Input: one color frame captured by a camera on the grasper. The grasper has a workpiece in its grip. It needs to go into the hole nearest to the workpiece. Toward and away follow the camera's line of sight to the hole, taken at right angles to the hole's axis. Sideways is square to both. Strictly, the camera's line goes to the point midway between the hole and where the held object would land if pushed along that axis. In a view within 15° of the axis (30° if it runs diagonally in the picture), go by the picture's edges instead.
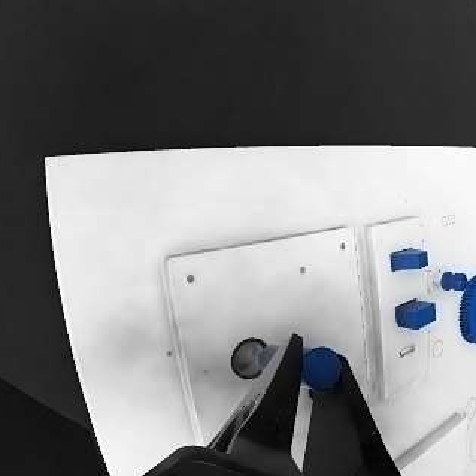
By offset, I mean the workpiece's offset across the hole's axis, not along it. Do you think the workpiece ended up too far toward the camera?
No
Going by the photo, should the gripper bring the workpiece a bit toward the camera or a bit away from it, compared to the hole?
A bit toward the camera, 3 mm.
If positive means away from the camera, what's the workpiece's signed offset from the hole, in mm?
+3 mm
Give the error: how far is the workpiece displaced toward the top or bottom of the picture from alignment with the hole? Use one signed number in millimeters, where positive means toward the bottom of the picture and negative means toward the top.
-4 mm
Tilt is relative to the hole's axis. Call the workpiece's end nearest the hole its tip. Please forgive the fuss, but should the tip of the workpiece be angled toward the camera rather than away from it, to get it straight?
Yes
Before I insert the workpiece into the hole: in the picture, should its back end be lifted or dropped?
Dropped
